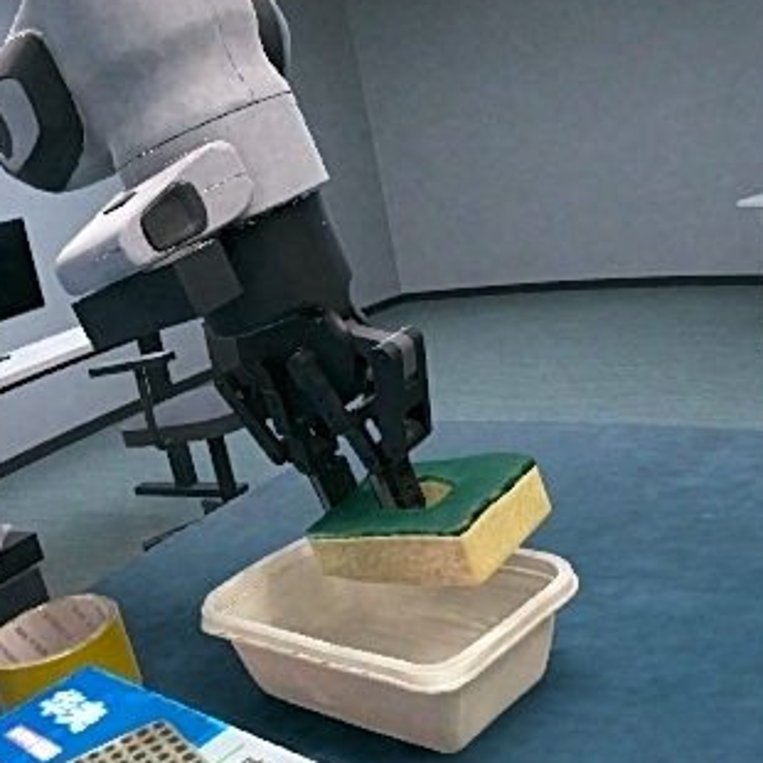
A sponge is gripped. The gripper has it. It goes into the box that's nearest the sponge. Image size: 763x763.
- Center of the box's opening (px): [377, 586]
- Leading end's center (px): [430, 543]
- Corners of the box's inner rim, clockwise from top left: [197, 607], [336, 527], [573, 565], [437, 673]
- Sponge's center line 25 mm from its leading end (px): [413, 502]
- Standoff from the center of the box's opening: 17.0 mm
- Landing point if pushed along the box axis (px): [436, 573]
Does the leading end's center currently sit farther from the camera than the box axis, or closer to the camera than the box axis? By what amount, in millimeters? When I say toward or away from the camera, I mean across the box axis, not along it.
Hard to tell from this view: somewhere between 6.0 mm closer and 8.0 mm farther. I'd look again from closer, or from another side.
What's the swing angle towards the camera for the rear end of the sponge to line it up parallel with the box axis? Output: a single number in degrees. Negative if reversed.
-4
